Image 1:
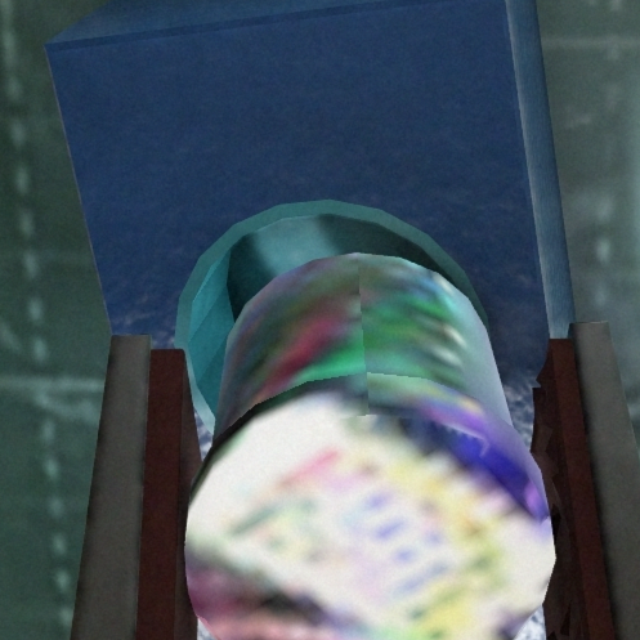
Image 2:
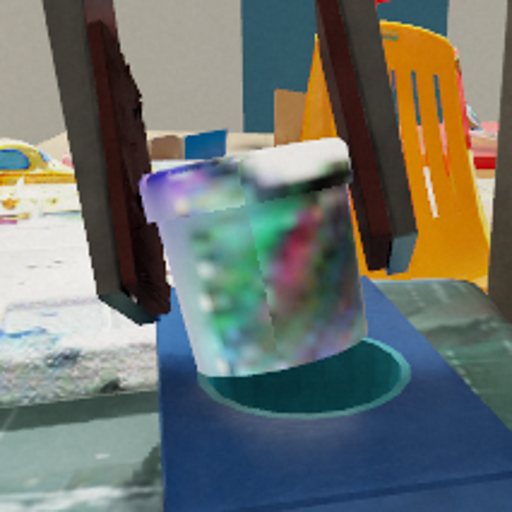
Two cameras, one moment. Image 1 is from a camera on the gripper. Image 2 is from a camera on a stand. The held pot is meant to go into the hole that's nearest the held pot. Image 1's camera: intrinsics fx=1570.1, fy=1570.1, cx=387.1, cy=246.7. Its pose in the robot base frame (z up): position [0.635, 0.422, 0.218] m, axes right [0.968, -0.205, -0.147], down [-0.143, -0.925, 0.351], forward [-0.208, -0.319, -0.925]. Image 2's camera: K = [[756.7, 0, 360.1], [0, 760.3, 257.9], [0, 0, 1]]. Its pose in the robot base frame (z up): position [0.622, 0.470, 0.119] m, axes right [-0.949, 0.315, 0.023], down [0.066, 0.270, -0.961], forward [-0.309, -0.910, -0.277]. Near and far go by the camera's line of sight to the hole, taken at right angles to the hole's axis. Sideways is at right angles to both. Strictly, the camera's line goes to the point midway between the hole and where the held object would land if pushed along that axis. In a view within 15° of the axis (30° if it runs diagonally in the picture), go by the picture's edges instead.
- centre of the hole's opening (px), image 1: (331, 353)
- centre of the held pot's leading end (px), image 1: (357, 367)
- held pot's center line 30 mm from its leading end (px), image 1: (369, 564)
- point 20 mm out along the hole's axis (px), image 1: (294, 440)
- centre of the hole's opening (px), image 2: (304, 368)
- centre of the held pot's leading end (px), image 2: (283, 347)
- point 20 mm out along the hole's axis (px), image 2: (305, 250)
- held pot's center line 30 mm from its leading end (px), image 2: (244, 163)
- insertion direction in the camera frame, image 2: [-0.02, 0.96, 0.28]
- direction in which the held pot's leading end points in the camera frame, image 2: [0.19, 0.97, 0.12]
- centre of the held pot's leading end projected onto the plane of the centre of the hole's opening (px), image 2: (283, 369)
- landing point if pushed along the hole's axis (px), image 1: (363, 352)

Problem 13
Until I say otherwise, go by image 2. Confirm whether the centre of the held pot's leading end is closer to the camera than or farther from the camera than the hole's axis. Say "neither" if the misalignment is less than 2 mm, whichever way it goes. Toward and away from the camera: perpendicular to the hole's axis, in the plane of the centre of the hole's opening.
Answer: neither

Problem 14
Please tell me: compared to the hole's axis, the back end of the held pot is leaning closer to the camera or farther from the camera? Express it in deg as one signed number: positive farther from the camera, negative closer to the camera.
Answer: 10

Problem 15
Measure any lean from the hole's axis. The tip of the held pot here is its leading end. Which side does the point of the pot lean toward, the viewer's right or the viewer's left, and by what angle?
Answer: The viewer's right, 12°

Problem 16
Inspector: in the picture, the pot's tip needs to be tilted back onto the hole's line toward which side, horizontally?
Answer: Left

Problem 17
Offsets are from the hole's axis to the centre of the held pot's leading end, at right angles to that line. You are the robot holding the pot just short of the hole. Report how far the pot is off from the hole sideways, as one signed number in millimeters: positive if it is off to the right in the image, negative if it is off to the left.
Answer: -3.4 mm

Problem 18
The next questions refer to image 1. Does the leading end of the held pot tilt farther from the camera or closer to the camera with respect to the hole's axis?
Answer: closer

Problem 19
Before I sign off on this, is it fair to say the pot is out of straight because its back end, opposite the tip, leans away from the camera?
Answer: Yes
